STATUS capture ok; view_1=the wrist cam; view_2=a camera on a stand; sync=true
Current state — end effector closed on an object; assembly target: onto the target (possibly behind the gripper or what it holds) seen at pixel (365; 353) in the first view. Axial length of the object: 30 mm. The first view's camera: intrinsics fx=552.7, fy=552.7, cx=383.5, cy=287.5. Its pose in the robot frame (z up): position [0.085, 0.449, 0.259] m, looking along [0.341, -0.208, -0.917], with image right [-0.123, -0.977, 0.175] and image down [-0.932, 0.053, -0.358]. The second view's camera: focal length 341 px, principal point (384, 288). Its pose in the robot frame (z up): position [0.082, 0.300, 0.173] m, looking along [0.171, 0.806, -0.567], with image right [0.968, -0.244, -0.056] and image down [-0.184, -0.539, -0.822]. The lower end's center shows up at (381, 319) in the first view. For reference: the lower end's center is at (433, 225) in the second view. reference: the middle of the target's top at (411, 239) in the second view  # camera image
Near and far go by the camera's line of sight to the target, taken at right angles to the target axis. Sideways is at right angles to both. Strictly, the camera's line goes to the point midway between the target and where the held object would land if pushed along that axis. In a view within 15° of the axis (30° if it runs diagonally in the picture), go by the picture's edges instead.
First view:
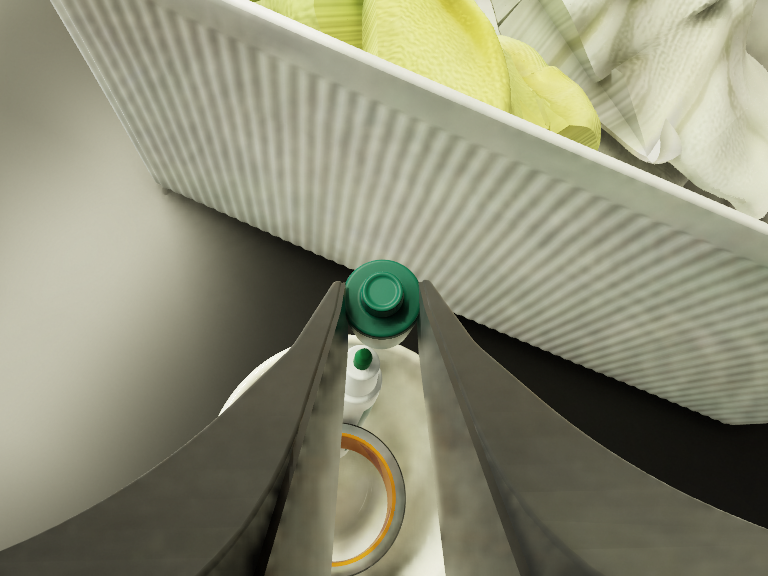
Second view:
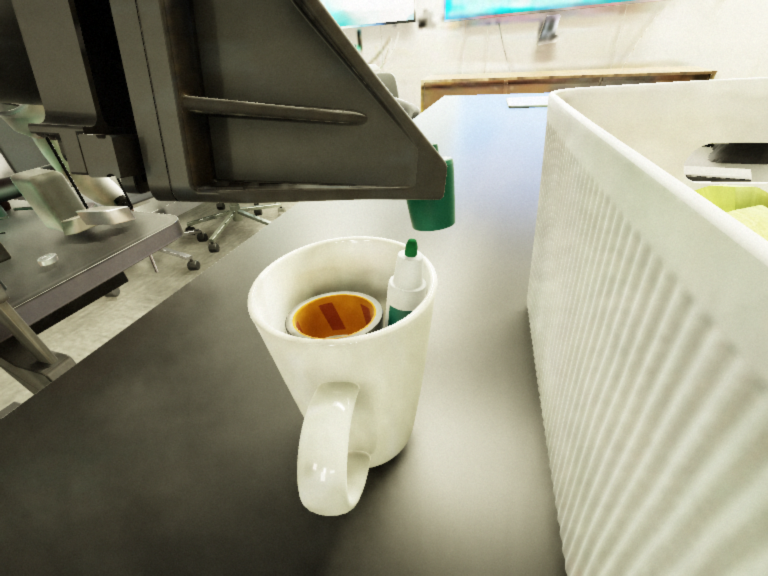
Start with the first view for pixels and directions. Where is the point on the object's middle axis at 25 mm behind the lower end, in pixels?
(380, 294)
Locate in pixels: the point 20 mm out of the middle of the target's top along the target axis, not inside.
(376, 333)
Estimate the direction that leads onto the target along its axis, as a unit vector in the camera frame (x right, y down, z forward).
[-0.18, 0.36, 0.92]
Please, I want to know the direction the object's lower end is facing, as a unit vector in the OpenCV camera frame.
[0.00, 0.28, 0.96]
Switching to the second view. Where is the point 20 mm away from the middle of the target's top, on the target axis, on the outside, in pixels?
(411, 192)
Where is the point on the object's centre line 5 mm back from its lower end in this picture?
(432, 212)
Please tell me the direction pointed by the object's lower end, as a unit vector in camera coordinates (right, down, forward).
[0.16, 0.89, 0.42]
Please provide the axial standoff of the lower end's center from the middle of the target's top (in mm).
7.1 mm
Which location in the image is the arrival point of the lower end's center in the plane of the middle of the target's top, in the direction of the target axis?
(433, 241)
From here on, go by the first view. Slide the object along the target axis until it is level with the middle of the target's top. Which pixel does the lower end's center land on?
(377, 326)
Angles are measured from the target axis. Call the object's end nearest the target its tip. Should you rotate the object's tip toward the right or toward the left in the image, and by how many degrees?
Toward the left, 6.6°
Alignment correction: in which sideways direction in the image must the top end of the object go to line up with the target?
Right
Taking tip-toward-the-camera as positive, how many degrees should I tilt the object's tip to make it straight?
9.1 degrees
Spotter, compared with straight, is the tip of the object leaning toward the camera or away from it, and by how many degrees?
Away from the camera, 9.1°
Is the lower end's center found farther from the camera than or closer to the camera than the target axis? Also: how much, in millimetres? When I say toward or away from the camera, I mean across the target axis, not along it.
Farther, 8.8 mm
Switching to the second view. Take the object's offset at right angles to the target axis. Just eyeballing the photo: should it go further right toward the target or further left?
It should go further left.
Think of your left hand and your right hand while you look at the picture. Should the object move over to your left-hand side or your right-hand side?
It should move over to the left-hand side.
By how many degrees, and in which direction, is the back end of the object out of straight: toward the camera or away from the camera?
8.9°, away from the camera
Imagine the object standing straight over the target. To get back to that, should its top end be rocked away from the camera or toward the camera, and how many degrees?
Toward the camera, 8.9 degrees.
